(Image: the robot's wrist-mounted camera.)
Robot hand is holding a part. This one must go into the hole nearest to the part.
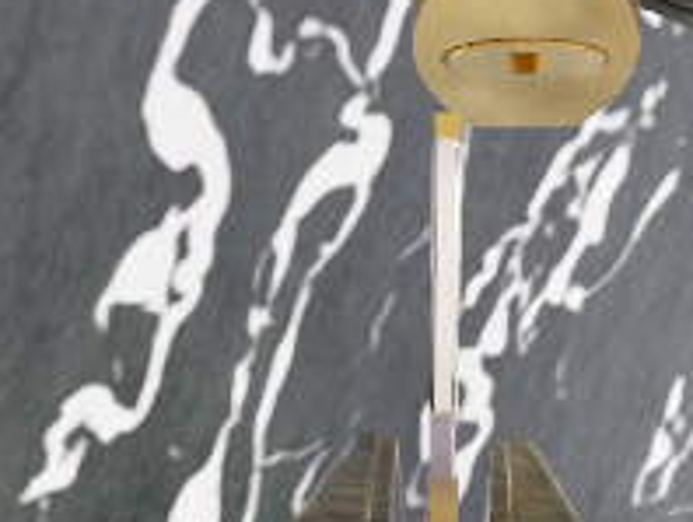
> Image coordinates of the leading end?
(447, 113)

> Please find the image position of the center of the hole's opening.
(525, 62)

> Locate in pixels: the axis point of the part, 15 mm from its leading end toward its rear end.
(444, 328)

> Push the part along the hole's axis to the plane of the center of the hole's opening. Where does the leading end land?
(448, 62)

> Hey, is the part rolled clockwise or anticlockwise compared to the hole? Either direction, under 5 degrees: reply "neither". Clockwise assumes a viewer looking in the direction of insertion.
neither

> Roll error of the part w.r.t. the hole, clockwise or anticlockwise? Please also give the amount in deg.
0.7 degrees clockwise

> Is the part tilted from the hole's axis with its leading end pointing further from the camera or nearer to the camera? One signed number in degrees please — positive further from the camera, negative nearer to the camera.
-9.3

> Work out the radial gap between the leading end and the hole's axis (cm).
0.54
